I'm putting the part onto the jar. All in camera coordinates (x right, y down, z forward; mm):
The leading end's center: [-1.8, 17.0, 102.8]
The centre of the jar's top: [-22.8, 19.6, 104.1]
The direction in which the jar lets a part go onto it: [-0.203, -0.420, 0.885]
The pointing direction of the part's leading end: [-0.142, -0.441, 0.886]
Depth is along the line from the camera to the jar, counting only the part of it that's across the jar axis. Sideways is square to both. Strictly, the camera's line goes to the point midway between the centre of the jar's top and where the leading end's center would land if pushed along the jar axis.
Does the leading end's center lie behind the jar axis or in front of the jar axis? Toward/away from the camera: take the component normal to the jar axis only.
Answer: in front
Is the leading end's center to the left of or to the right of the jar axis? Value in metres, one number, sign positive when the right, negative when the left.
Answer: 0.021
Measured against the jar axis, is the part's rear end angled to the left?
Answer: yes
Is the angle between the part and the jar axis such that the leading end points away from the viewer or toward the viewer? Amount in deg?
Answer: toward, 1 degree
